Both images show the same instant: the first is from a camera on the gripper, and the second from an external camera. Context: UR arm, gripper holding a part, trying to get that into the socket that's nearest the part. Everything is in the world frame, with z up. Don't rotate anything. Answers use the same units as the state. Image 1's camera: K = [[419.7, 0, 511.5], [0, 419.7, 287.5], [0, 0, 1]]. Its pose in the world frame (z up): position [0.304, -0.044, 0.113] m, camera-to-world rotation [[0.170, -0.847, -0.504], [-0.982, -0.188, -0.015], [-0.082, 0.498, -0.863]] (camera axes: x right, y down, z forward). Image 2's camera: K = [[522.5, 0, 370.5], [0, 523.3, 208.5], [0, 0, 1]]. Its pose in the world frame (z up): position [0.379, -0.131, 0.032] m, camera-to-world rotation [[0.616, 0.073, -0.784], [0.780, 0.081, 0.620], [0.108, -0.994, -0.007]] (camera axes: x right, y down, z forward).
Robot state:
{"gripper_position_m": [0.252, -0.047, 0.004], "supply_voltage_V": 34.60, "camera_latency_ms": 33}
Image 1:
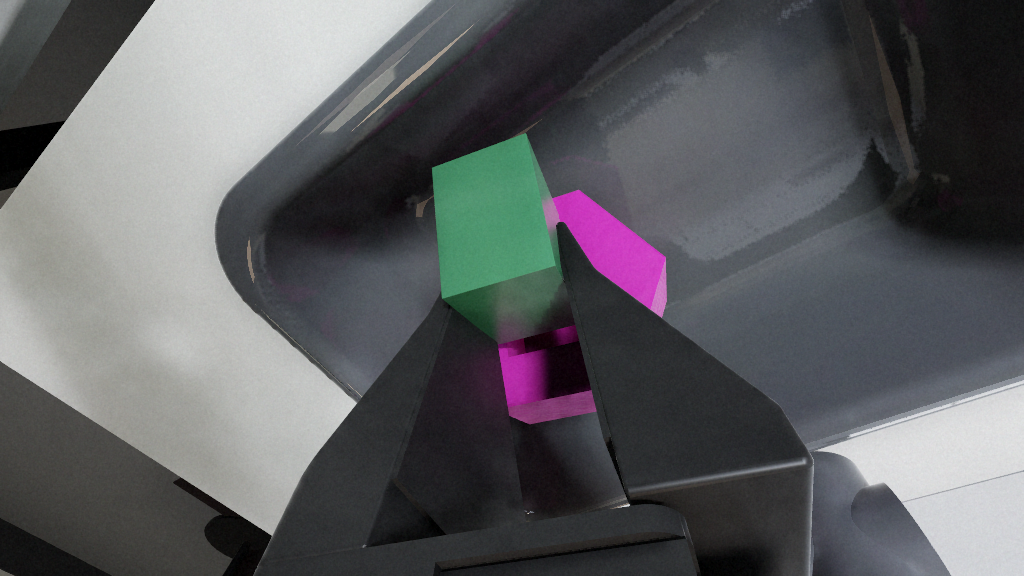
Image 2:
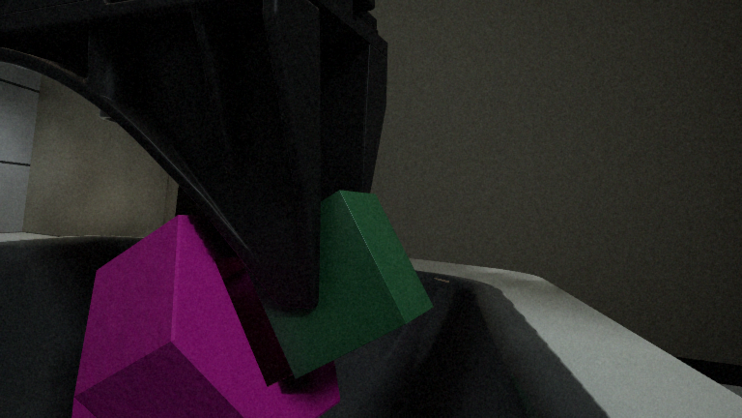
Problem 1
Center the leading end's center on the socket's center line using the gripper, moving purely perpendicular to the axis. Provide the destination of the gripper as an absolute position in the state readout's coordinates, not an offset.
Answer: [0.252, -0.048, 0.005]

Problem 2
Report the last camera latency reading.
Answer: 33 ms
